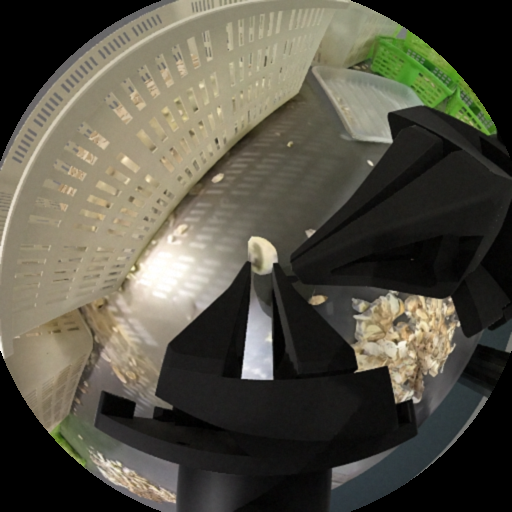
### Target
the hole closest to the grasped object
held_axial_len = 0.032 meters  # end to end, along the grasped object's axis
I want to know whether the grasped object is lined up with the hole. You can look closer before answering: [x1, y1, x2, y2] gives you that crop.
[220, 200, 320, 300]
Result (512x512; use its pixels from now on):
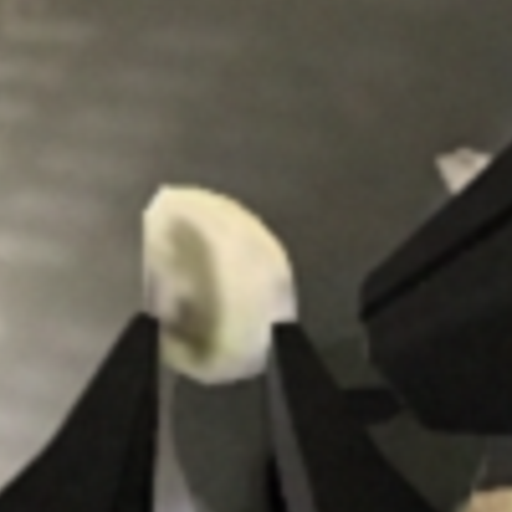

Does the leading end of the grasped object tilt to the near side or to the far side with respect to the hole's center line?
near side

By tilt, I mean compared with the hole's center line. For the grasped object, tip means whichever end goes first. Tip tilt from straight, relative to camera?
11.5° toward the camera.
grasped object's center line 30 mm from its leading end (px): [199, 198]
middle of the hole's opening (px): [332, 407]

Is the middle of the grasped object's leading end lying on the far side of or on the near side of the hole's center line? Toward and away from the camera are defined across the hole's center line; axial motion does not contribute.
near side

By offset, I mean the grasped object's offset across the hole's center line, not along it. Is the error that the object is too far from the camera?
No
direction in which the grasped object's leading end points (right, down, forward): [0.14, 0.70, 0.70]
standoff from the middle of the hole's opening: 23.4 mm
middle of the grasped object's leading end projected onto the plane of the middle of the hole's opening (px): [243, 451]
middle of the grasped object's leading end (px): [230, 378]
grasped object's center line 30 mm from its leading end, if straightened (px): [205, 240]
